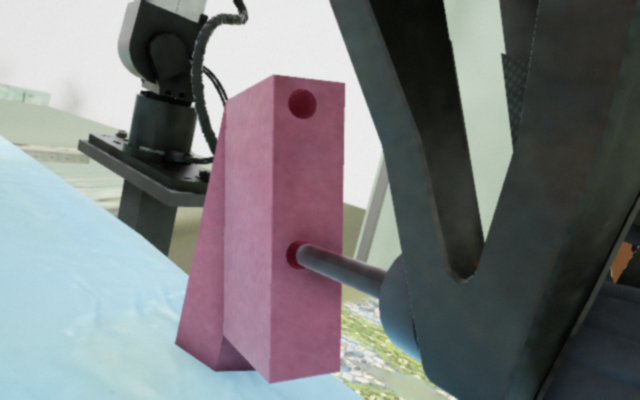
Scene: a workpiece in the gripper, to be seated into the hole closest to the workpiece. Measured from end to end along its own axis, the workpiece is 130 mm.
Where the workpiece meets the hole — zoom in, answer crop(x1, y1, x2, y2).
crop(270, 210, 370, 310)
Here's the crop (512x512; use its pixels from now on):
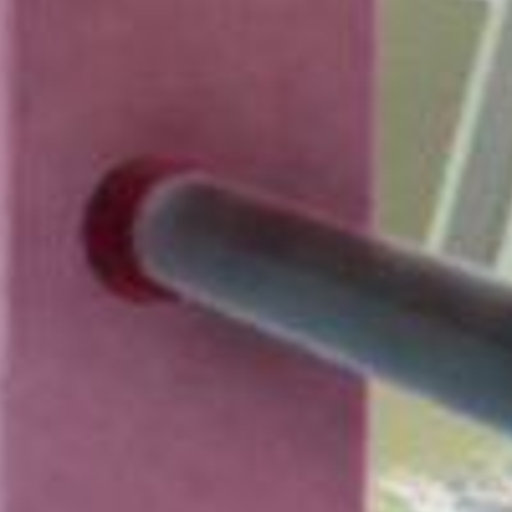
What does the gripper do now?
It's lined up and straight, so push it straight in.
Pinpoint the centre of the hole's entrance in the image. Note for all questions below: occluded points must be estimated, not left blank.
[155, 229]
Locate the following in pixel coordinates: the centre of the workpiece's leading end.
[175, 226]
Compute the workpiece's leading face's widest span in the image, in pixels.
117 px
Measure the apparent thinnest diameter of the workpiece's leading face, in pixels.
103 px
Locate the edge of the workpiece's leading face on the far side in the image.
[225, 242]
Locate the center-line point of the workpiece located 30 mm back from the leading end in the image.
[437, 332]
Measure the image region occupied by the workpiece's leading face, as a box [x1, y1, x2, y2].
[121, 169, 228, 283]
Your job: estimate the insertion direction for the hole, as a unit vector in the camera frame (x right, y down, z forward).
[-0.44, -0.03, 0.90]
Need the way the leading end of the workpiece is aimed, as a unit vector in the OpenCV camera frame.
[-0.41, -0.06, 0.91]
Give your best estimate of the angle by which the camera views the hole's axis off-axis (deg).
24.9 degrees
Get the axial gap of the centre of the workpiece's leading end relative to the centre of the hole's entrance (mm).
2.1 mm
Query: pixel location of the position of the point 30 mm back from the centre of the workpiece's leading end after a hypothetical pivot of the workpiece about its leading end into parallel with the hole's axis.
[451, 315]
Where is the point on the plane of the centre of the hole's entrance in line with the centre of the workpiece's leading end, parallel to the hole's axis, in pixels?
[159, 221]
